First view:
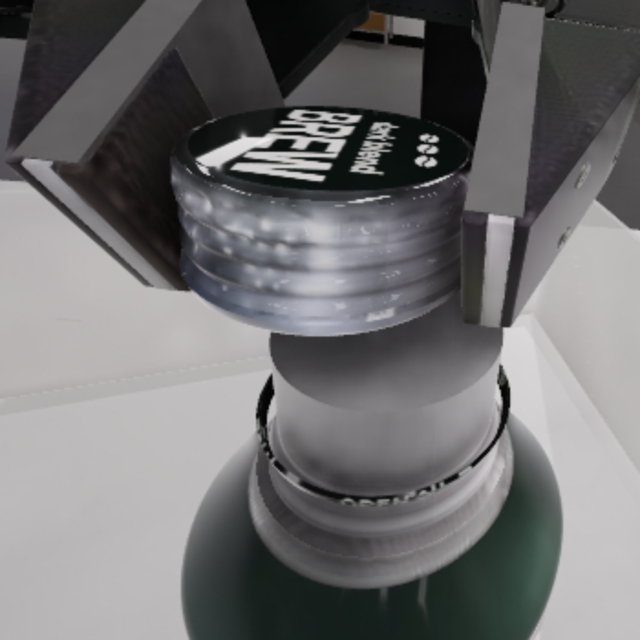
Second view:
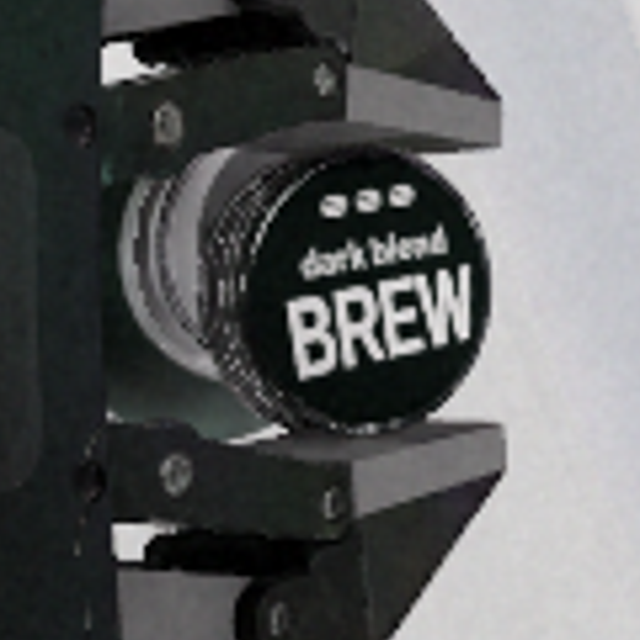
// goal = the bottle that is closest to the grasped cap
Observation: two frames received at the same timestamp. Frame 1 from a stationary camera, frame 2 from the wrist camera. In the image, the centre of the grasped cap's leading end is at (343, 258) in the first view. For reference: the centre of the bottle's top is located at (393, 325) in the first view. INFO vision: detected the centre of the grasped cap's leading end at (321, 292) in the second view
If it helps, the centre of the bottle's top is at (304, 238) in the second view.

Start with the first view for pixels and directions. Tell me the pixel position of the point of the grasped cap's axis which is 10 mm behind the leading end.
(342, 195)
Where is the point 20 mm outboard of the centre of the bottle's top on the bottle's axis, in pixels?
(397, 206)
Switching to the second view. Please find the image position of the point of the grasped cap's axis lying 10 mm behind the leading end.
(349, 291)
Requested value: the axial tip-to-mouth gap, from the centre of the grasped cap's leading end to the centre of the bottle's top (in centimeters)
1.0
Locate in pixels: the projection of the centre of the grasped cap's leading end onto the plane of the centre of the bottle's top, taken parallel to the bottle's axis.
(295, 294)
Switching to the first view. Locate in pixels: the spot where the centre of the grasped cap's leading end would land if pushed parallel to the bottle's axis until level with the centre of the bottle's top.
(344, 311)
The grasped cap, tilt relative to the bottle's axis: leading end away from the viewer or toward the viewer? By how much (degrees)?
1.1° toward
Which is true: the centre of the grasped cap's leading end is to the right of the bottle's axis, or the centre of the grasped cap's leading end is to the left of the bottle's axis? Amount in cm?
0.7 cm left
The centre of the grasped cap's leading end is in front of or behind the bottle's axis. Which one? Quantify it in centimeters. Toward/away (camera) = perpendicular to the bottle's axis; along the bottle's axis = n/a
0.4 cm behind
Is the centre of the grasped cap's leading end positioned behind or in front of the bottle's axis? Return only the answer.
Behind
